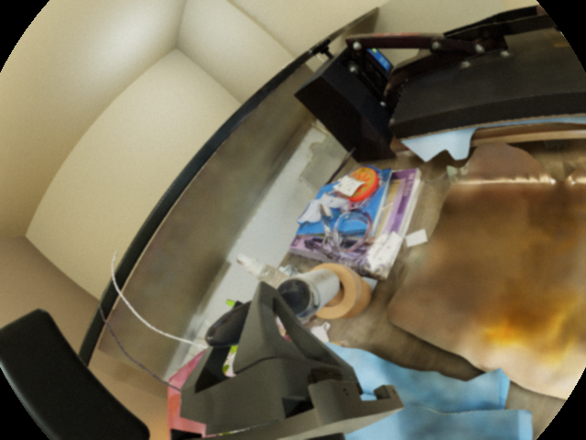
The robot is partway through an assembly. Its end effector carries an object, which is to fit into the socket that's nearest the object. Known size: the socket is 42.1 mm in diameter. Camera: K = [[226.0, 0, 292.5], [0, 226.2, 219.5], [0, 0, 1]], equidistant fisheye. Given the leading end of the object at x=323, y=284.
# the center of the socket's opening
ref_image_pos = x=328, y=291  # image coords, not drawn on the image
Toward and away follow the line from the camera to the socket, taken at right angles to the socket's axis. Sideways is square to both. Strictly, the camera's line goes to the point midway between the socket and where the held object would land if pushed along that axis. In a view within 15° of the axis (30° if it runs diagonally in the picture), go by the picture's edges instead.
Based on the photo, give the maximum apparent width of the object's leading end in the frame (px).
32 px
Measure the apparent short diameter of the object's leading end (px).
31 px
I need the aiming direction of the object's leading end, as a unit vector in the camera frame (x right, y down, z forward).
[0.36, 0.14, 0.92]
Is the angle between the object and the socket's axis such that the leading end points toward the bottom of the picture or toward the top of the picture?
Up
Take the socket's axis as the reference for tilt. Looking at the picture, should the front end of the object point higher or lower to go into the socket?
lower
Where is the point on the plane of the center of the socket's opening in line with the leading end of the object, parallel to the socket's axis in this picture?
x=325, y=284
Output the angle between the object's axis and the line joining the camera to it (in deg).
15°
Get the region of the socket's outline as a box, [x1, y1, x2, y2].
[312, 275, 344, 307]
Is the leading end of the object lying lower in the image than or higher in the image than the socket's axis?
Higher
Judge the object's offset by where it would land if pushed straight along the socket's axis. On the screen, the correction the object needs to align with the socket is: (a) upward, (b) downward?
(b) downward
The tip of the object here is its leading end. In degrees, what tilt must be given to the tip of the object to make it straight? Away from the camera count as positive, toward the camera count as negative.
-2°
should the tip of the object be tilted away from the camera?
no
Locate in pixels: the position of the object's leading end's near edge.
x=339, y=280
